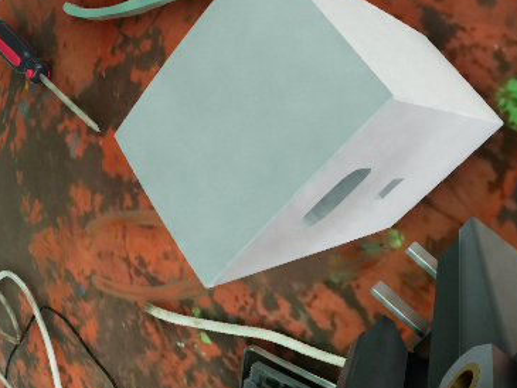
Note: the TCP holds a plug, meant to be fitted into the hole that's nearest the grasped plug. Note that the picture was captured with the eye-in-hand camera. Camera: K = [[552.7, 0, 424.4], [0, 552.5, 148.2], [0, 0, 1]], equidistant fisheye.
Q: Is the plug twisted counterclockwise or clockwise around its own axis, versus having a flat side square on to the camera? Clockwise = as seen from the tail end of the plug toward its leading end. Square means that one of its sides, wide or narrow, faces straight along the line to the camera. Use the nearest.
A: Counterclockwise
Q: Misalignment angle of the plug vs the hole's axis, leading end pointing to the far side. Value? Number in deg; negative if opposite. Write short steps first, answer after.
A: If it were straight, the plug would be seen about 85° from end-on
It's seen about 89° from end-on
Its tail end leans 89 - 85 = 4° to the far side, so its leading end points to the near side
=> -4
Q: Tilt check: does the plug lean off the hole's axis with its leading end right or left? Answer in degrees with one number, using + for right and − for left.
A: -9
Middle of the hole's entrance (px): (333, 199)
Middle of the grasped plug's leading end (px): (391, 266)
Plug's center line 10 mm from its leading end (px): (424, 295)
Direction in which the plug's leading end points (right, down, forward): [-0.75, -0.65, 0.12]
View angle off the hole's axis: 76°
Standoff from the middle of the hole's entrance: 21.3 mm
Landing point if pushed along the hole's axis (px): (335, 194)
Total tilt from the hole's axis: 10°
